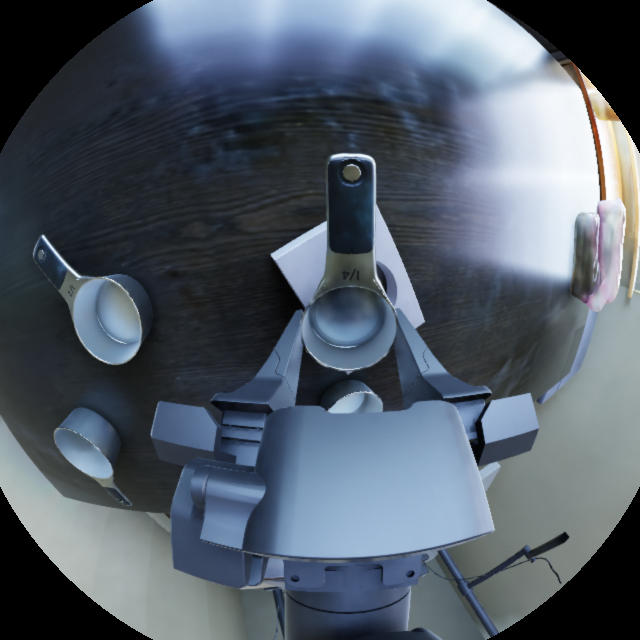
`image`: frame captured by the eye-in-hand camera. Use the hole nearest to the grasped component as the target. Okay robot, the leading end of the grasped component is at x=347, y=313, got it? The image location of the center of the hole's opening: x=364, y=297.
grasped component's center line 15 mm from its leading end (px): x=348, y=323
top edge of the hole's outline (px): x=366, y=258
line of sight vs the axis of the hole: 28°
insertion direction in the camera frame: [-0.24, -0.34, 0.91]
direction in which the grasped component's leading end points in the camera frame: [0.04, -0.45, 0.89]
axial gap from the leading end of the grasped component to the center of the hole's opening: 1.39 cm
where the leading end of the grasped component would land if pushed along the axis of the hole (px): x=340, y=307
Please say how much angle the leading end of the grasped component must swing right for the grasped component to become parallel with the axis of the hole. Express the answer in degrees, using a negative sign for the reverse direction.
-16
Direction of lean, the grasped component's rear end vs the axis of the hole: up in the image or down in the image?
down
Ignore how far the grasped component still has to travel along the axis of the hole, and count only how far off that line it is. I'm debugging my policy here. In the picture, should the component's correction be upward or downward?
Upward
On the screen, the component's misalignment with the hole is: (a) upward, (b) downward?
(b) downward
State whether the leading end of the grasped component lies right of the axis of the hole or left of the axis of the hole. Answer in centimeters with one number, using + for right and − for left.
-1.86
